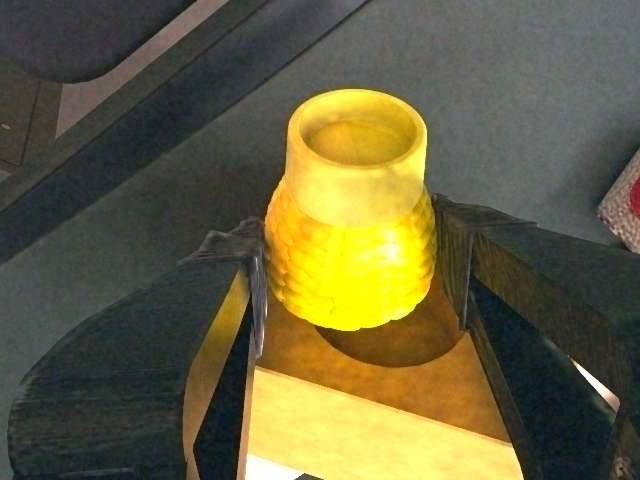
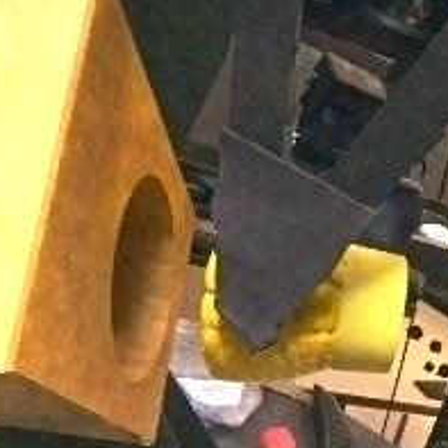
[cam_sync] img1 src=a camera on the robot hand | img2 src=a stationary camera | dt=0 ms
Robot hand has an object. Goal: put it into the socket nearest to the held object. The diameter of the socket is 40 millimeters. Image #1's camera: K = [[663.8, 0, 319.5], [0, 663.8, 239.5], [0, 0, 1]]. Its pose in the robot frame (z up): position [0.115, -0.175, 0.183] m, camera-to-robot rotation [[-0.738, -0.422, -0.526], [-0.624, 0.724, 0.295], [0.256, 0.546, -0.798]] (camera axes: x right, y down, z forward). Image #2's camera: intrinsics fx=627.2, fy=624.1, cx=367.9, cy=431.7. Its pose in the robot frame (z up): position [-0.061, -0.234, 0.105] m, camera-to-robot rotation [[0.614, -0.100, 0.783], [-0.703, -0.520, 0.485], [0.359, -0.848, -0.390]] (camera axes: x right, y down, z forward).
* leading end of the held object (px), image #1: (347, 265)
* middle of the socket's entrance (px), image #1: (387, 297)
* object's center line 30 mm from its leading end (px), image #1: (354, 164)
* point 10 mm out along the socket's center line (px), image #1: (392, 269)
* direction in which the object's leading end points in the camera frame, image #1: [-0.02, 0.69, 0.73]
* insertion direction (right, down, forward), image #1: [-0.02, 0.69, 0.72]
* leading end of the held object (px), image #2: (218, 289)
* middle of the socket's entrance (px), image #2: (147, 281)
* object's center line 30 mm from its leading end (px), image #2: (356, 310)
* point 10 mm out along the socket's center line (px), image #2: (198, 289)
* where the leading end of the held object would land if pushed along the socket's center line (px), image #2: (162, 280)
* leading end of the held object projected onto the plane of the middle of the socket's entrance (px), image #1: (344, 299)
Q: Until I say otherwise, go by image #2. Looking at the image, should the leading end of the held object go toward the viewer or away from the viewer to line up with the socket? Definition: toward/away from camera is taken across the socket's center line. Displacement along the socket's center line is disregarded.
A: toward
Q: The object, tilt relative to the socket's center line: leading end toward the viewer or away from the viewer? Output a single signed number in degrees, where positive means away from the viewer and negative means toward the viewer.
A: 0
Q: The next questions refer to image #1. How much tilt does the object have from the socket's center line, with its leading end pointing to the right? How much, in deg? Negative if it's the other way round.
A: 0
